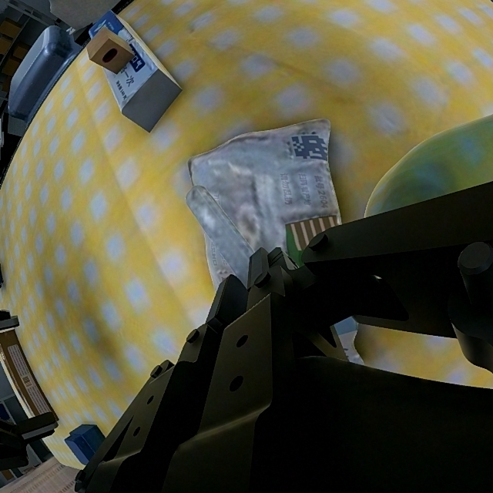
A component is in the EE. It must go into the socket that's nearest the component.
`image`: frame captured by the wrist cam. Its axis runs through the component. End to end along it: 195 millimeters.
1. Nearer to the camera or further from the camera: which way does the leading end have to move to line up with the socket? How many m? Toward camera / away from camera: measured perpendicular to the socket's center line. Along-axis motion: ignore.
0.001 m nearer

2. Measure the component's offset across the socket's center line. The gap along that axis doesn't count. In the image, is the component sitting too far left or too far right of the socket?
Right

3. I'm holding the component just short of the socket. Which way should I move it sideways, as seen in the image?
Left.

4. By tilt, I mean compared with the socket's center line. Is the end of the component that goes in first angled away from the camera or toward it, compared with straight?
away

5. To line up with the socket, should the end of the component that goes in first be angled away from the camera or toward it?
toward

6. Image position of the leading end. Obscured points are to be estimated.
[191, 189]

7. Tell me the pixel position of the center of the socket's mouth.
[109, 55]

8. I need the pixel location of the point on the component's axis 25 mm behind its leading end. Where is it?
[213, 221]

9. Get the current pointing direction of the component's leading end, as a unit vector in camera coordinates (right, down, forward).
[-0.55, -0.77, 0.31]

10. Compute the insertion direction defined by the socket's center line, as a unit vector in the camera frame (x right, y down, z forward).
[-0.49, -0.86, 0.12]

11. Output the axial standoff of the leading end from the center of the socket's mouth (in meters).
0.172

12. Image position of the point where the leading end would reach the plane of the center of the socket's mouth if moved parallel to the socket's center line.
[120, 51]

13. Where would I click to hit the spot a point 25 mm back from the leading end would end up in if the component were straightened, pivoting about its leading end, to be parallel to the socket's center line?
[211, 226]
